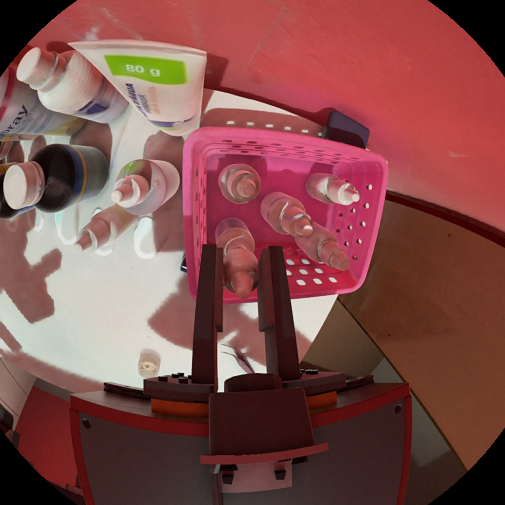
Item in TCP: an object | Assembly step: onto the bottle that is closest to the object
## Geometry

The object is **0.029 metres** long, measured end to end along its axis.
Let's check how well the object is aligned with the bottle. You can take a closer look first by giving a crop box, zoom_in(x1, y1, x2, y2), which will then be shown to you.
zoom_in(200, 210, 310, 320)
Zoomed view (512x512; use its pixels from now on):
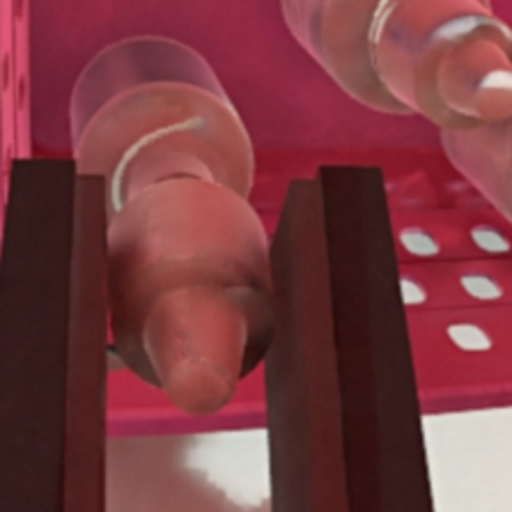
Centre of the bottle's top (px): [178, 214]
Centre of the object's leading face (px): [185, 251]
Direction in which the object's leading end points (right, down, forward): [-0.10, -0.41, 0.91]
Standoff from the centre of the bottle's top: 28 mm
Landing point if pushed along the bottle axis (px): [160, 165]

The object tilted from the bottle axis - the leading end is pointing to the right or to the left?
Right

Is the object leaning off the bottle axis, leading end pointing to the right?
Yes

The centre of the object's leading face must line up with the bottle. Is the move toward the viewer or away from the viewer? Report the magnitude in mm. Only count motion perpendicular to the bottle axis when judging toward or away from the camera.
Away, 8 mm
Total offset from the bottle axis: 8 mm
